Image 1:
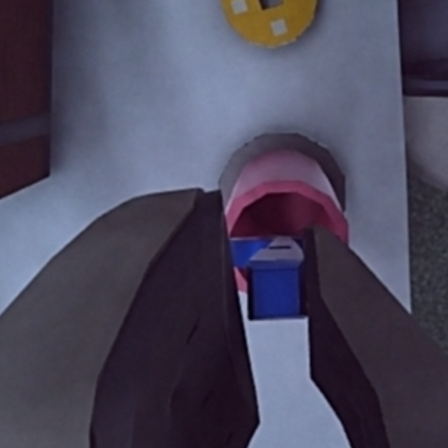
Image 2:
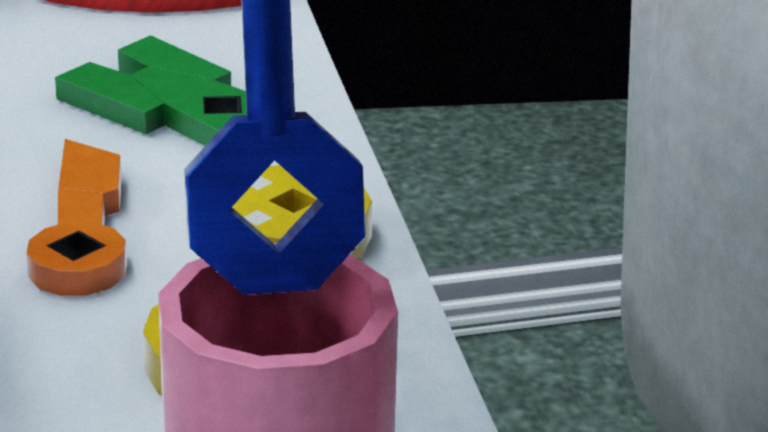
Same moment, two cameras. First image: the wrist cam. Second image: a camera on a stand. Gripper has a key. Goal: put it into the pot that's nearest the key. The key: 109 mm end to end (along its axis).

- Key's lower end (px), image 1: (284, 247)
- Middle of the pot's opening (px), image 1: (284, 244)
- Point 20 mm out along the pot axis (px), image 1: (284, 266)
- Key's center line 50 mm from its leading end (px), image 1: (282, 257)
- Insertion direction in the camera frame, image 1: [-0.04, -0.21, 0.98]
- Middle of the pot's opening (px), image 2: (278, 301)
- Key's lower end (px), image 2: (278, 288)
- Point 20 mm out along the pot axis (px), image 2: (277, 213)
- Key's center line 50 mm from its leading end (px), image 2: (267, 33)
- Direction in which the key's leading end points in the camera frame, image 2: [0.03, 0.98, 0.22]
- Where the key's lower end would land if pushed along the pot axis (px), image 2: (278, 301)
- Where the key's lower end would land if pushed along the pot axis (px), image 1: (284, 244)
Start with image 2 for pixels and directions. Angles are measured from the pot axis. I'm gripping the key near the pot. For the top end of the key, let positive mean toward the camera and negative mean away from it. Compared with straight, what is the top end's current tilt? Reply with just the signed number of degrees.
-17.3
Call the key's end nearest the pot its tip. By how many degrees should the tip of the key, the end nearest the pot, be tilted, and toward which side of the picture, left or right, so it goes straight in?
2.3° to the left
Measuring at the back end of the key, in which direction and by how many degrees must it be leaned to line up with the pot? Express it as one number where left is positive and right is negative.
-2.3°
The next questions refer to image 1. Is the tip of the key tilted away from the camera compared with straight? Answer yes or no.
yes
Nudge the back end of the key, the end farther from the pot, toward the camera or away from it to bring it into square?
Away from it
